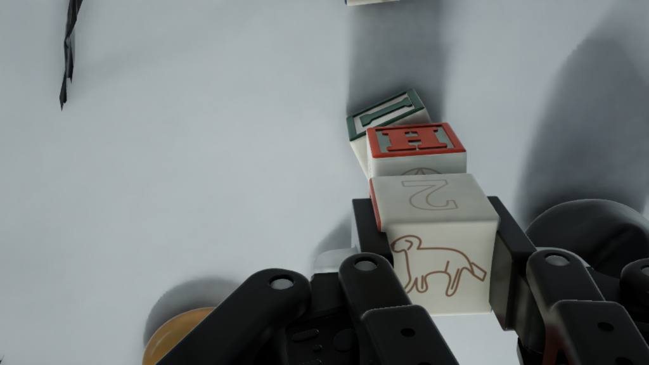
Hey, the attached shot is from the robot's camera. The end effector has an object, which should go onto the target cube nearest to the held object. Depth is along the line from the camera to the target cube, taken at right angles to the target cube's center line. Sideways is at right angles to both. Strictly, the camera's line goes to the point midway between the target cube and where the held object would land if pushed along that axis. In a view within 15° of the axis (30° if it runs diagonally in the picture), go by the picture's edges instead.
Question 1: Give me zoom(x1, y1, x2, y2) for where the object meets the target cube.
zoom(300, 100, 490, 290)
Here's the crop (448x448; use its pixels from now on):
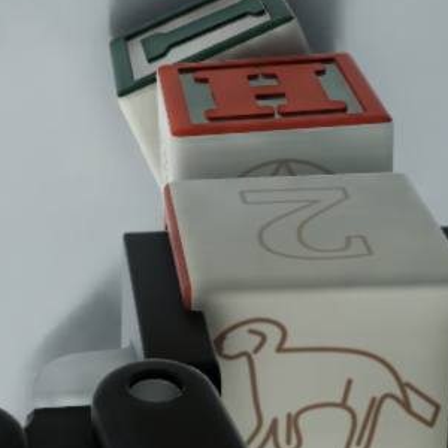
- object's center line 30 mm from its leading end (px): (326, 397)
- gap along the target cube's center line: 9.2 mm
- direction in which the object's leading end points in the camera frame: [-0.02, -0.38, 0.92]
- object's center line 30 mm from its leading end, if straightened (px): (323, 399)
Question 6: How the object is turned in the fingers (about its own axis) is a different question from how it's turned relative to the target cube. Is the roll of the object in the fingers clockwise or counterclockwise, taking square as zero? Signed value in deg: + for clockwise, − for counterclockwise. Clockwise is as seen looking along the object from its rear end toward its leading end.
-0.9
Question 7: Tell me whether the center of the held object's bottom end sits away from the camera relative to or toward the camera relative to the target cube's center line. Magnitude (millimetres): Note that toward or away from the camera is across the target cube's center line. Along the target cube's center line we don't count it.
away, 1.7 mm
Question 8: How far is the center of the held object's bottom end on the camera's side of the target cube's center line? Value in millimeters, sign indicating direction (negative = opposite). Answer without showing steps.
-1.7
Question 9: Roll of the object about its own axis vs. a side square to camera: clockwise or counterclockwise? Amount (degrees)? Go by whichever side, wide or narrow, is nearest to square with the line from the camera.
clockwise, 20.0°
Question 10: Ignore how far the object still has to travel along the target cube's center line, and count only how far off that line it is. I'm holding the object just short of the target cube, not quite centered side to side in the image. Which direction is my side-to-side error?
Leftward.
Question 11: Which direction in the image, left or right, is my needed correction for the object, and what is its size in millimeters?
Right, 2.4 mm
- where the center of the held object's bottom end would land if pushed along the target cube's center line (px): (271, 248)
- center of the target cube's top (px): (284, 232)
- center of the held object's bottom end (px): (281, 278)
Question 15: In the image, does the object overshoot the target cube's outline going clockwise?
Yes.
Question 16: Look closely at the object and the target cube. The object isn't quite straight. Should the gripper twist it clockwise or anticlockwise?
anticlockwise
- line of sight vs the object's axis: 27.8°
